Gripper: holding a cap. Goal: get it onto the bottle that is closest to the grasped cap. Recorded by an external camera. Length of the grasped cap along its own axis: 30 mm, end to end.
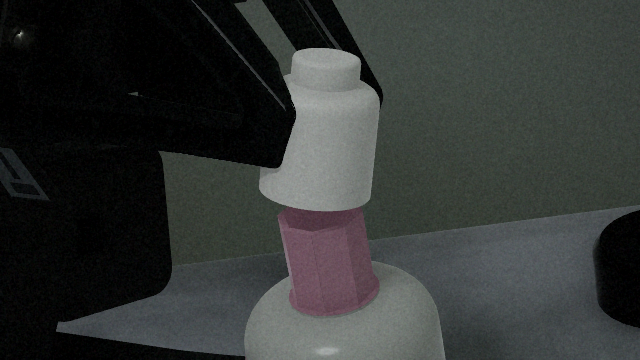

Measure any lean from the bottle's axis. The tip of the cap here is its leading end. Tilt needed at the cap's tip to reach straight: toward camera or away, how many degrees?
Away, 5.9°
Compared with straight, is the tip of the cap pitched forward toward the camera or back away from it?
The tip is pitched forward toward the camera.
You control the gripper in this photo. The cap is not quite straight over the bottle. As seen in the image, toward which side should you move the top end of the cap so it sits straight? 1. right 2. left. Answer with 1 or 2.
2
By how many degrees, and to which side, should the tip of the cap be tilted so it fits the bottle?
14.8° to the right
